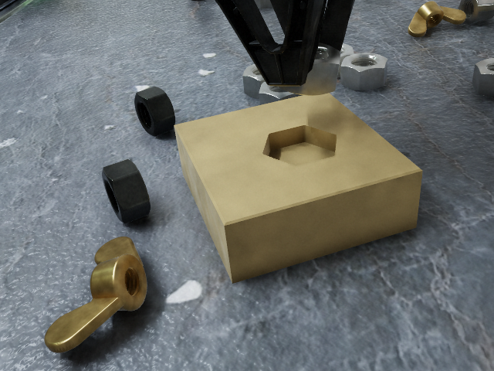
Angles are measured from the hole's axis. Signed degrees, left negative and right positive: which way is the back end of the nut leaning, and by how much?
+8°
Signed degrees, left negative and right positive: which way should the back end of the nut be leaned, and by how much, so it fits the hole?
-8°
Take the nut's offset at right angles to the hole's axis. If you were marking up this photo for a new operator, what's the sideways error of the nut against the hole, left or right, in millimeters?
Right, 2.6 mm
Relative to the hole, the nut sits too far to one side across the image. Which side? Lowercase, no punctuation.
right
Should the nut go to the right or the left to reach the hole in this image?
The left
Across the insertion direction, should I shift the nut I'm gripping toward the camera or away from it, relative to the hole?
I should shift it toward the camera.
